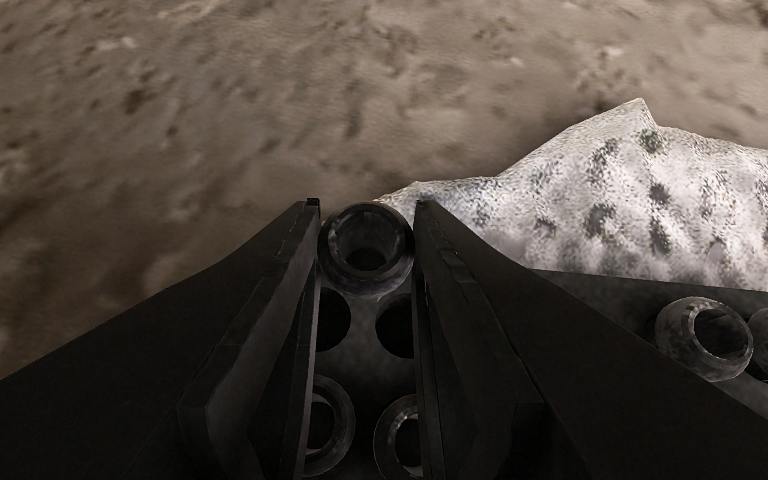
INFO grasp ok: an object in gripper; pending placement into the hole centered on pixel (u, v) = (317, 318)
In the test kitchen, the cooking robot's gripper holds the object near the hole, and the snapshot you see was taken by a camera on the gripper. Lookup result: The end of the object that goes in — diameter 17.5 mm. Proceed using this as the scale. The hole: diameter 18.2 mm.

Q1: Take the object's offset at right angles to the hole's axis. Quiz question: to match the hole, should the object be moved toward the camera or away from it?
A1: Toward it
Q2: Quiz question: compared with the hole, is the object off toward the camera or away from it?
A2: Away from it
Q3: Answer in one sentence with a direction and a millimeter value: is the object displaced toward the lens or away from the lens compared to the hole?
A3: It is displaced 8 mm away from the lens.
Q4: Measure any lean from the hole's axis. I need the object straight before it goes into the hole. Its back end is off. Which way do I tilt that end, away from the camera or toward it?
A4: Away from the camera.
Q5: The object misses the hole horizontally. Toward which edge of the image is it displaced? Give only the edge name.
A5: right
